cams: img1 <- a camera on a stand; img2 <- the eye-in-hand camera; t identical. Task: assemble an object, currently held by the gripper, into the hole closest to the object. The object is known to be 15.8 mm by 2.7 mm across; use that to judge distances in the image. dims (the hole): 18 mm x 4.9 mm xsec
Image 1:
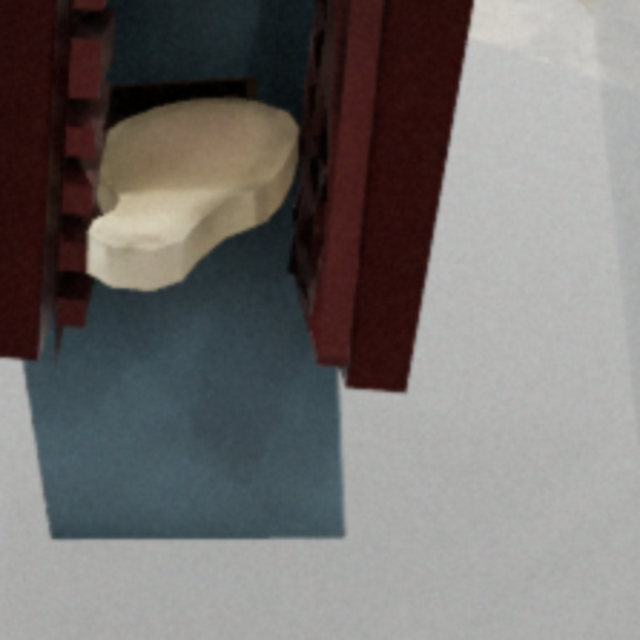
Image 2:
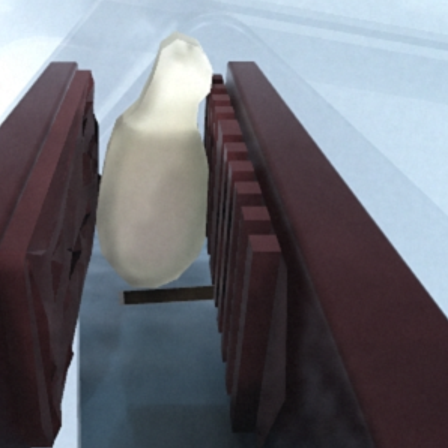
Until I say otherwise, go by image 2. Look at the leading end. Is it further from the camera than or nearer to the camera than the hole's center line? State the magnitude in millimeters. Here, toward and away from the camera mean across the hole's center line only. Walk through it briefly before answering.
Image 2: leading end at [146, 282], hole at [183, 294]
Image 1: leading end at [208, 112], hole at [144, 110]
Let g be the gap along the axis, d the offset away from image 2's camera, and s the offset to the right in image 2
s ≈ -5.4 mm
In image 2 it looks 1.5 mm out along the axis: 0.92 g + 0.4 d + 0.01 s = 1.5
In image 1 it looks -0.2 mm out along the axis: 0.46 g + 0.89 d = -0.2
Solving: g = 2.3 mm, d = -1.4 mm
Final answer: 1.4 mm nearer
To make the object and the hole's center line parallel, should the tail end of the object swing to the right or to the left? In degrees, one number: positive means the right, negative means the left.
-8
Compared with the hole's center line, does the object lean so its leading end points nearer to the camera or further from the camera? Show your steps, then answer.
If it were straight, the object would be seen about 67° from end-on
It's seen about 57° from end-on
Its tail end leans 67 - 57 = 10° nearer to the camera, so its leading end points further from the camera
Final answer: further
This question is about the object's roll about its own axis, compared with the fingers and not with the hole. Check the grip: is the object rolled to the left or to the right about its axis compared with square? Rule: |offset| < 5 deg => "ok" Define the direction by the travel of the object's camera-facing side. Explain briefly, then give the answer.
Across its leading end, its midline runs from [120, 282] to [172, 283]
Square in the fingers, that would run from [120, 279] to [173, 285]
So it's rolled about 10° to the right
Final answer: right
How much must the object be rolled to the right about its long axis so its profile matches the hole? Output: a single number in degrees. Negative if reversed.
-2
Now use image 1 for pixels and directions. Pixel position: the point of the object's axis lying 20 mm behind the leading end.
[176, 192]
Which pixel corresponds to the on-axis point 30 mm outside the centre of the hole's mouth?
[127, 309]
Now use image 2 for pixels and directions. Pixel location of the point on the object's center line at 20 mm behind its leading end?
[165, 152]
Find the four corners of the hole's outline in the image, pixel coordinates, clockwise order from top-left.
[121, 291], [238, 284], [248, 297], [124, 305]
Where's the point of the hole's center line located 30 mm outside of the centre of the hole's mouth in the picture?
[185, 87]
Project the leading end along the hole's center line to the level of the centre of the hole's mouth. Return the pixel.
[146, 297]
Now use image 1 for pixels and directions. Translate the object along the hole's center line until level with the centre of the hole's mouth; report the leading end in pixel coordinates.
[208, 100]
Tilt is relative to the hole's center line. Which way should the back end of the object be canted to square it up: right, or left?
It should be canted right.
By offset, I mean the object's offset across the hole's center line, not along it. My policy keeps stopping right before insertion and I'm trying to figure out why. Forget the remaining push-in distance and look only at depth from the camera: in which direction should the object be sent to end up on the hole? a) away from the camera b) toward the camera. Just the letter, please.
a
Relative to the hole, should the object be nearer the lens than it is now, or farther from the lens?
Farther
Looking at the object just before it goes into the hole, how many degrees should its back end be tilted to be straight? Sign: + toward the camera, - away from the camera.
-10°
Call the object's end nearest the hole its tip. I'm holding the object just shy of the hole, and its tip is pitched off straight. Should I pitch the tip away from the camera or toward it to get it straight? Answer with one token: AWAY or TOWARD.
TOWARD
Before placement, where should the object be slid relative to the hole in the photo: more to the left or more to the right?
It should be slid more to the left.
